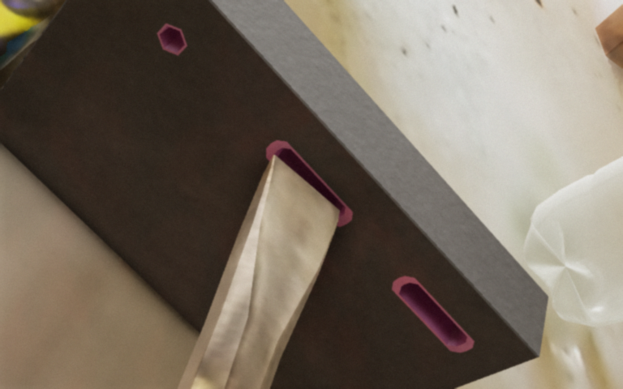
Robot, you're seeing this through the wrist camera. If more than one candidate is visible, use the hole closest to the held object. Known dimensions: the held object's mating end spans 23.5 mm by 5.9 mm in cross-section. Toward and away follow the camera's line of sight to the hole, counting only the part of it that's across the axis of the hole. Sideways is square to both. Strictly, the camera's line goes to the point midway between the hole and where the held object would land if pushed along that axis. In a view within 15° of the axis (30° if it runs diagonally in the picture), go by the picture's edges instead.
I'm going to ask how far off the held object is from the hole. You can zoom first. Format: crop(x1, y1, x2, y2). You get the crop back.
crop(130, 19, 500, 389)
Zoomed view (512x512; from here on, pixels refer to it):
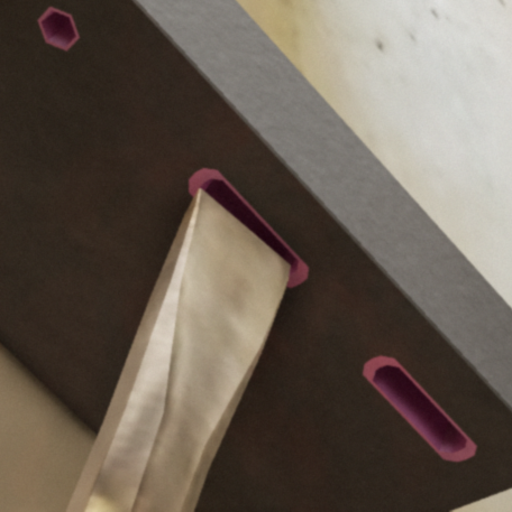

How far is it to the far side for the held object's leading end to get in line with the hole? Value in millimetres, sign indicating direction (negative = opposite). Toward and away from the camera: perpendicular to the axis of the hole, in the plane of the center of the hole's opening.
2.9

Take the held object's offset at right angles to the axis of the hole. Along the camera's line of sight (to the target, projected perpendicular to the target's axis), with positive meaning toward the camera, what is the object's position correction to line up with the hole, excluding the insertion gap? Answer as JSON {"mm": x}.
{"mm": -2.9}

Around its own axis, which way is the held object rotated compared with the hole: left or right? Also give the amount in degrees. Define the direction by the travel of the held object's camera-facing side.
left, 0.8°

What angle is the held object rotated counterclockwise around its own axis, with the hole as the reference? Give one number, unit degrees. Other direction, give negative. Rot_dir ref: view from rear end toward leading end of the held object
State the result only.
0.8

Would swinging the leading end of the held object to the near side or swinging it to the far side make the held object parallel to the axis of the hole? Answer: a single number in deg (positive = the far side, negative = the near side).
2.7

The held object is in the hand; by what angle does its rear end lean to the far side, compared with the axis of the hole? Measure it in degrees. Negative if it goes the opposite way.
2.7

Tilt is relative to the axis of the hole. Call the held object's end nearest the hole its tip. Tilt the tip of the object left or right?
Right

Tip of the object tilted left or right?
Left
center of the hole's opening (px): (248, 229)
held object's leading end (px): (245, 228)
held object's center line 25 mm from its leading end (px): (208, 320)
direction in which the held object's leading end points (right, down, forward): [0.25, -0.64, 0.73]
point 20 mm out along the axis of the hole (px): (209, 288)
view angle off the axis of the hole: 39.2°
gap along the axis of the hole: 3.8 mm
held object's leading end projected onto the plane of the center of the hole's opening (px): (252, 217)
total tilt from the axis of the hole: 8.3°
